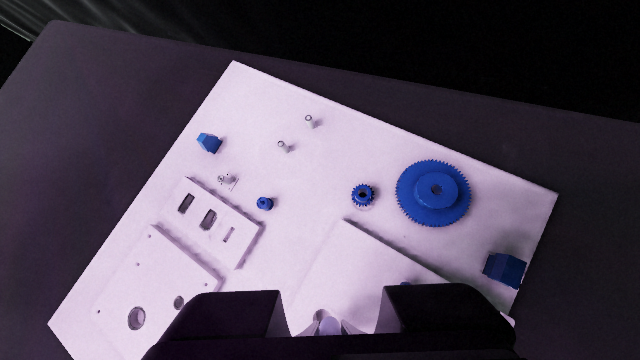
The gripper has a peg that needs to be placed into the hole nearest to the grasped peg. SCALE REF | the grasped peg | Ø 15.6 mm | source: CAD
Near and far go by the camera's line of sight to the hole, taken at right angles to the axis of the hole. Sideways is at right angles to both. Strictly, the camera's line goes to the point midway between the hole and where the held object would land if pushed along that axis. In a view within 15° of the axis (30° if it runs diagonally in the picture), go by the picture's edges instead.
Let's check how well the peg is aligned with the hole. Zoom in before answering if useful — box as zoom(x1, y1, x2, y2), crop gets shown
zoom(280, 260, 380, 360)
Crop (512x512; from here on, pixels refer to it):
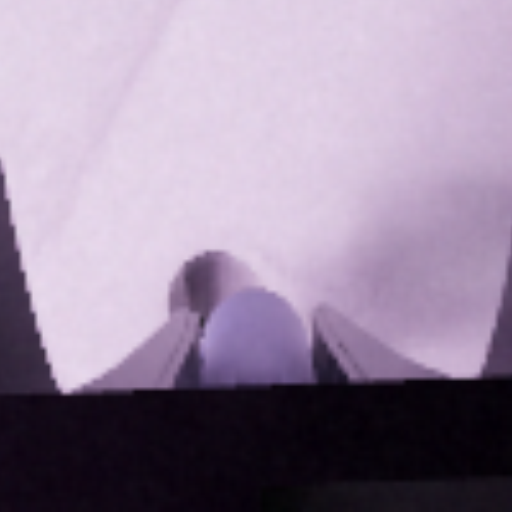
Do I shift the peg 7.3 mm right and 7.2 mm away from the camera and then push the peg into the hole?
No. That move goes the wrong way. Tilt the peg's rear end 5° left and 11° away from the camera, pivoting on its leading end. Move the peg 7.3 mm left and 7.2 mm away from the camera. Then slide it straight in.
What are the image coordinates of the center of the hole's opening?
[218, 308]
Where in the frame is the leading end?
[255, 350]
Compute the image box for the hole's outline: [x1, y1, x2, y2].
[168, 251, 269, 367]
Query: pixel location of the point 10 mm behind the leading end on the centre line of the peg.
[256, 371]
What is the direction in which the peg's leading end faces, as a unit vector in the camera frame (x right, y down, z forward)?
[0.03, 0.38, 0.92]
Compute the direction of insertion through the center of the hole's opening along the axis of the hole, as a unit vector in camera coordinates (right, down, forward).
[0.18, 0.24, 0.95]
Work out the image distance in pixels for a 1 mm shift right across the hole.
6.3
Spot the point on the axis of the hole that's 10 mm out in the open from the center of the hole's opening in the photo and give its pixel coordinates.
[207, 334]
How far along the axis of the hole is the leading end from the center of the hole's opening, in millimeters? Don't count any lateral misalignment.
24.2 mm
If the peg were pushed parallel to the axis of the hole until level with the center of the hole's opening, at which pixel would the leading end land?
[275, 287]
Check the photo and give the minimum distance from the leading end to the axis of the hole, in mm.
10.3 mm
